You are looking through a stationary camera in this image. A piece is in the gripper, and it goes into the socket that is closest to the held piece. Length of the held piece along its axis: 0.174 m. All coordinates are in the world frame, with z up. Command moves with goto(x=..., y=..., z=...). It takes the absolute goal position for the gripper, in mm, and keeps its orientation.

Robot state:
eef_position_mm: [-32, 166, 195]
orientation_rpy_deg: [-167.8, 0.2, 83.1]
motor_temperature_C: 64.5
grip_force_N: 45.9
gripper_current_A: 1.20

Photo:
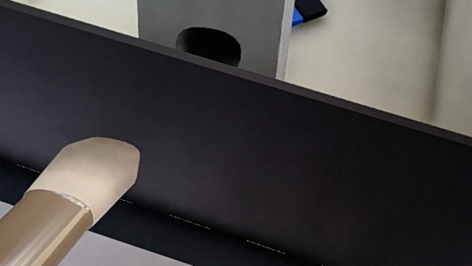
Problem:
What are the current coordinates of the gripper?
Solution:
[-32, 166, 195]

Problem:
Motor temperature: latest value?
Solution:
64.5 C
